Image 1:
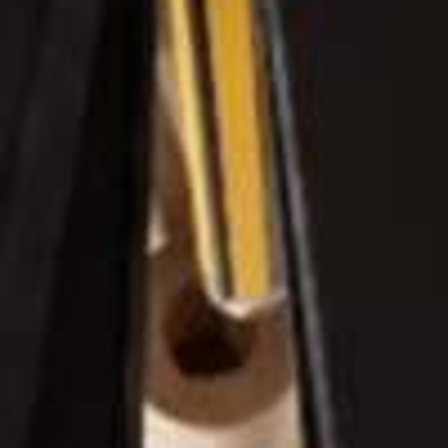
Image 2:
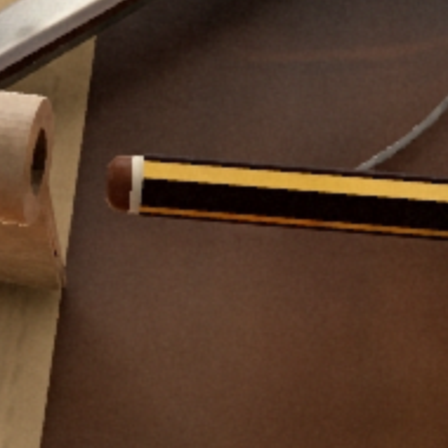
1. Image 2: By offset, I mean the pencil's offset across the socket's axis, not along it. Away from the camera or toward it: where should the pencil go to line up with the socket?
Away from it
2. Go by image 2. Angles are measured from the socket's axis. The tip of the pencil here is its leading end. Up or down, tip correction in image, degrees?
Up 3°
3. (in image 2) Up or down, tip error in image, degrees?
Down 3°
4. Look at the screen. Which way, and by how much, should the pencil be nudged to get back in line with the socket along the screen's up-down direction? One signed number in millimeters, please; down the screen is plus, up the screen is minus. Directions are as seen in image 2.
-1.3 mm
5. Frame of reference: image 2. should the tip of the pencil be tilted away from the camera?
yes
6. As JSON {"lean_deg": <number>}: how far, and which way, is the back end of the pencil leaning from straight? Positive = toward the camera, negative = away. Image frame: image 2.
{"lean_deg": -7}
